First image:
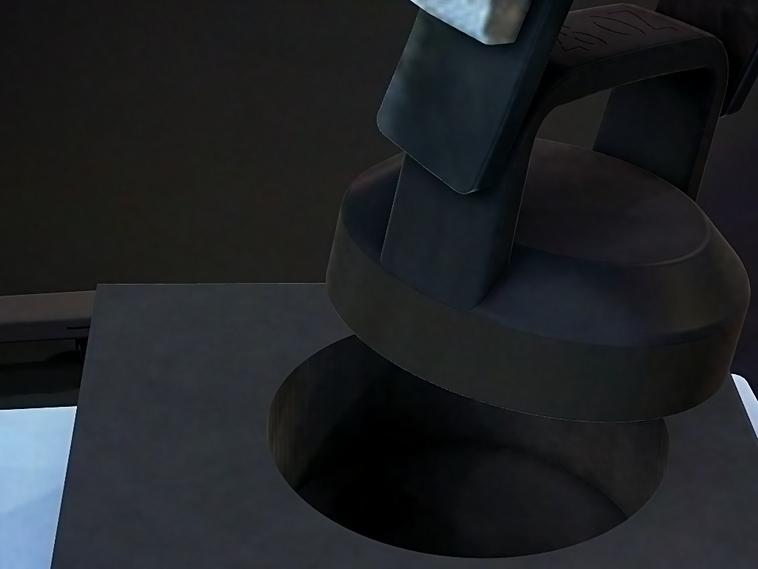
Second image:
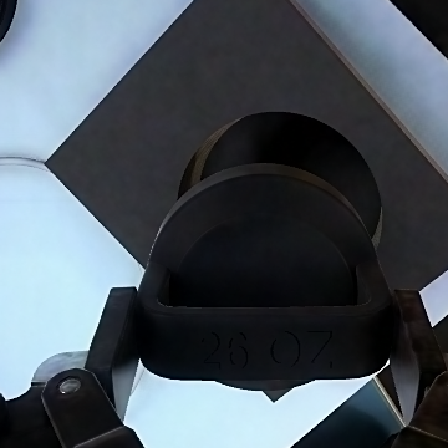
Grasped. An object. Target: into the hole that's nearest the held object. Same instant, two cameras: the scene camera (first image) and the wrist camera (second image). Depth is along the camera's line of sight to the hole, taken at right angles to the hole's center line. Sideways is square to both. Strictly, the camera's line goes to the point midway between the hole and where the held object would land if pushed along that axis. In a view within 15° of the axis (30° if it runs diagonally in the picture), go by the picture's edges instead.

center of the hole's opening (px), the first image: (467, 426)
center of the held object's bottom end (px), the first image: (527, 315)
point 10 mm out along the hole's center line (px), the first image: (470, 385)
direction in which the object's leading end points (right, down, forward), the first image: [-0.18, 0.89, 0.43]
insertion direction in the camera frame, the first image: [-0.03, 0.85, 0.52]
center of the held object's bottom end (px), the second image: (263, 272)
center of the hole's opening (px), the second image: (277, 217)
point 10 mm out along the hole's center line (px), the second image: (273, 224)
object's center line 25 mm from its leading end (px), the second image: (263, 301)
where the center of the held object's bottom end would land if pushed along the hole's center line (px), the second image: (276, 247)
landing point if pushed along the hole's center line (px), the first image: (515, 451)
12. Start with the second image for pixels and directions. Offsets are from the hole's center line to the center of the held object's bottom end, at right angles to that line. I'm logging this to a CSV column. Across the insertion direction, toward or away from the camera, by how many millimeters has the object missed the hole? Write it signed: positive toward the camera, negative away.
-10
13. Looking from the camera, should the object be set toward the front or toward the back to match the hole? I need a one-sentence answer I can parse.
It should be set toward the front.
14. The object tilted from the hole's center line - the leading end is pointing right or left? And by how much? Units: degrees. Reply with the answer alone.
10° left
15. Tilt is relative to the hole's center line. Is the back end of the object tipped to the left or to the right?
right
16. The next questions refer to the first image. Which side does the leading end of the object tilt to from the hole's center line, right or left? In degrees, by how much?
8° left
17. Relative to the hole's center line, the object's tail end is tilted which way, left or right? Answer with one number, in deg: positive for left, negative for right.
-8
